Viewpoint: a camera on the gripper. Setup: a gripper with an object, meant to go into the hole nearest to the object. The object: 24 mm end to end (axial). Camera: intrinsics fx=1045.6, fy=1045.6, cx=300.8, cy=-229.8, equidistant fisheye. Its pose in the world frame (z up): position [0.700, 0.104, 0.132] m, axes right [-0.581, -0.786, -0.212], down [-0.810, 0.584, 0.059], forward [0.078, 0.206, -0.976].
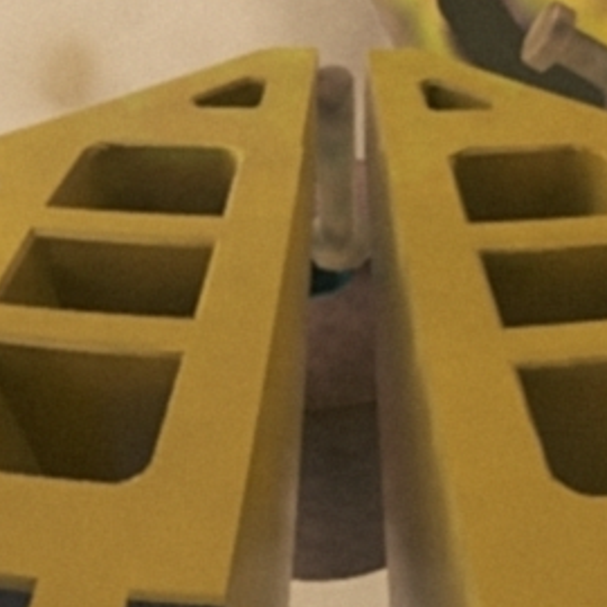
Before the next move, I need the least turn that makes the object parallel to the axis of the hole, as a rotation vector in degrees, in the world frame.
[4, 5, 0]
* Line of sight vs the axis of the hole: 44 deg
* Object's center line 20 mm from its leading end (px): [333, 109]
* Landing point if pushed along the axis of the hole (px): [339, 254]
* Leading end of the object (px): [339, 247]
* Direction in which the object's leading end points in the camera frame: [0.05, 0.91, 0.42]

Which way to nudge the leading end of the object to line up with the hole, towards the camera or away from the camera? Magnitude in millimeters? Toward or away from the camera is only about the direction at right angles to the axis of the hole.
Towards, 1.8 mm

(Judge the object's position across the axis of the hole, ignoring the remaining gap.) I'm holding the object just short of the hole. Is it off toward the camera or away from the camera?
It's off away from the camera.
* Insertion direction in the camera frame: [0.03, 0.95, 0.32]

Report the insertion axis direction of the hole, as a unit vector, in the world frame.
[-0.76, 0.60, -0.27]

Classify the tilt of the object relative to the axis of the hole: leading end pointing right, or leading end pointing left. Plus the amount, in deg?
Right, 1 deg
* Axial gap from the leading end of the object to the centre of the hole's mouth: 1.1 mm

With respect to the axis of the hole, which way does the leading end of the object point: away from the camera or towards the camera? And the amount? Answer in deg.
Away, 6 deg

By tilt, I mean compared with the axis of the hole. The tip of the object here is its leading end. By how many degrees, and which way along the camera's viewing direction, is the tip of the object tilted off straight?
6° away from the camera
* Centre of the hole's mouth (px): [311, 267]
